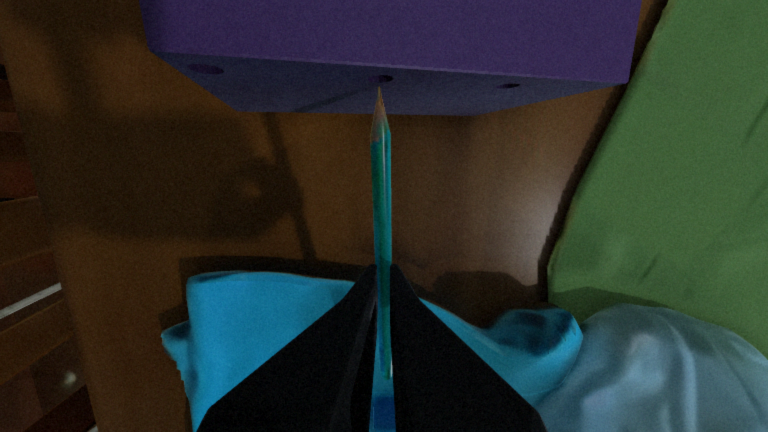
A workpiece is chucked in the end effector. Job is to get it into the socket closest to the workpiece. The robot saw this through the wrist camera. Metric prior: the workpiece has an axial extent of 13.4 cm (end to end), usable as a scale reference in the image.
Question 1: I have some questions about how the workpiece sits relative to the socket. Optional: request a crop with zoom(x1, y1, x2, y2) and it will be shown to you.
zoom(320, 60, 460, 200)
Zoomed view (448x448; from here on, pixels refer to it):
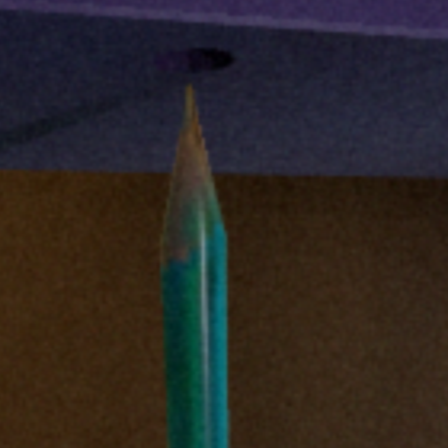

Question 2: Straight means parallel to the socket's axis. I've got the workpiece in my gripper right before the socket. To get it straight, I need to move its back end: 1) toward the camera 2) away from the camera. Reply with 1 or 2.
1

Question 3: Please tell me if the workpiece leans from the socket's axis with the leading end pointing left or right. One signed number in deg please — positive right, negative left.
0

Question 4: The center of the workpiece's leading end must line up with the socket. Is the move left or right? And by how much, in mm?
0 mm

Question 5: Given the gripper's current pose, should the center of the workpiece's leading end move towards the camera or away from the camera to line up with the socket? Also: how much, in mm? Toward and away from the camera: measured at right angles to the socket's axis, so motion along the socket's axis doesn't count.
5 mm towards

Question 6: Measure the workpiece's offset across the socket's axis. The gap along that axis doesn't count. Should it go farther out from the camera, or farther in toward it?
Farther in toward the camera, 5 mm.

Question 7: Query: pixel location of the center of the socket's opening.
(192, 61)

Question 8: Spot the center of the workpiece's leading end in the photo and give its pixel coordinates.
(189, 84)

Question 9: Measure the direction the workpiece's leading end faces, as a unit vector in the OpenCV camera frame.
[-0.02, -0.89, -0.46]

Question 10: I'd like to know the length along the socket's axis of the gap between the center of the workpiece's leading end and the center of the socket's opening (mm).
1

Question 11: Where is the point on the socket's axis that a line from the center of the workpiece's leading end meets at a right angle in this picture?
(192, 72)

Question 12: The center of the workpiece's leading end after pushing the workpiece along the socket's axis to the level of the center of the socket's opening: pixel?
(188, 74)

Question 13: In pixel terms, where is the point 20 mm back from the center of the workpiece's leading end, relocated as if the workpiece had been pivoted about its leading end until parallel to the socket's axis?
(194, 308)
